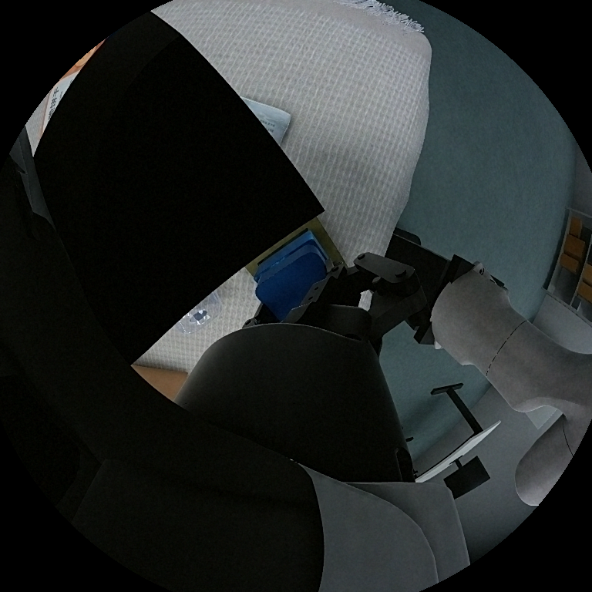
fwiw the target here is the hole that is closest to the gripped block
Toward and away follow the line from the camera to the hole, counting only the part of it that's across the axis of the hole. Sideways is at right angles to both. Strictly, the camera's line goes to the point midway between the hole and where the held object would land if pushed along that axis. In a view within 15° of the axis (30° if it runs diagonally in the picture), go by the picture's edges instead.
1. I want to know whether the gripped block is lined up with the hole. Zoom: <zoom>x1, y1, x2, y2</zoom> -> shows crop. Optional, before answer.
<zoom>220, 160, 390, 330</zoom>
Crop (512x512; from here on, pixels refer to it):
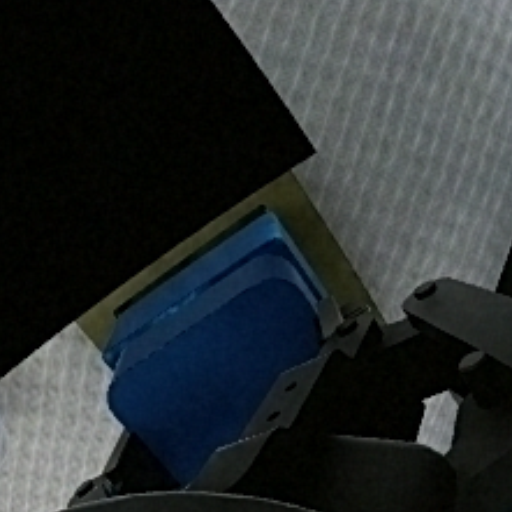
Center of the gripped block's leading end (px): (245, 336)
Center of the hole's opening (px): (238, 327)
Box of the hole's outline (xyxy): [111, 202, 354, 437]
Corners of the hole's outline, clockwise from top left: (111, 312), (262, 202), (354, 342), (216, 437)
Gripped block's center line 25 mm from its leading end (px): (247, 366)
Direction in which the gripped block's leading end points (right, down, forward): [0.00, -0.47, 0.88]
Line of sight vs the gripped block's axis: 22°
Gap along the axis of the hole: 11.0 mm
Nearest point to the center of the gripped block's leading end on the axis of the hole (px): (243, 337)
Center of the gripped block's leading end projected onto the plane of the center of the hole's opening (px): (240, 325)
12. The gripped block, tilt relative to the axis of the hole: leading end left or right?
Right
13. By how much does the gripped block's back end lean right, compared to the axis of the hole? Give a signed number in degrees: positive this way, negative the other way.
-8
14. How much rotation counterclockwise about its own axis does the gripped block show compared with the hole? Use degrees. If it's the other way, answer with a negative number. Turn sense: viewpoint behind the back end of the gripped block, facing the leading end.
1
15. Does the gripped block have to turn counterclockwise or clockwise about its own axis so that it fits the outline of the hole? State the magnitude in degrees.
1° clockwise
